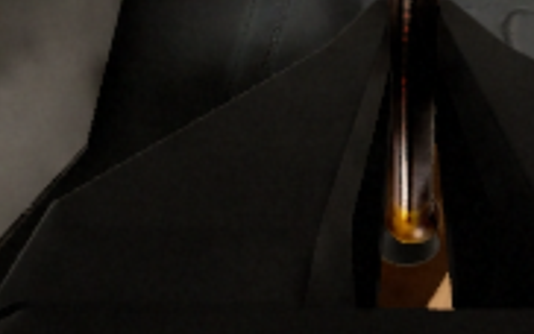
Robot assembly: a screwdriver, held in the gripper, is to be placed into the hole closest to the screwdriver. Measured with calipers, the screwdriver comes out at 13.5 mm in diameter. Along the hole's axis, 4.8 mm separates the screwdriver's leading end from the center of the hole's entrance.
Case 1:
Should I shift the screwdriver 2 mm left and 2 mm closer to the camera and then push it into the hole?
Not yet. Tilt the screwdriver's tail end 19° farther from the camera, pivoting on its leading end. Then make that move, and push it straight in.

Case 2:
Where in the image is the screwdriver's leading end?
[412, 221]

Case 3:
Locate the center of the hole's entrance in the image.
[406, 243]

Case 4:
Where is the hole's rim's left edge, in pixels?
[376, 243]

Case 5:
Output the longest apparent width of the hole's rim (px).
60 px

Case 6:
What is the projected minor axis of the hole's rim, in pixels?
39 px

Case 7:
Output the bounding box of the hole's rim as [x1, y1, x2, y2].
[376, 224, 436, 263]

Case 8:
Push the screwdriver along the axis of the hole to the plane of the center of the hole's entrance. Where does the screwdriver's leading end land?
[413, 238]
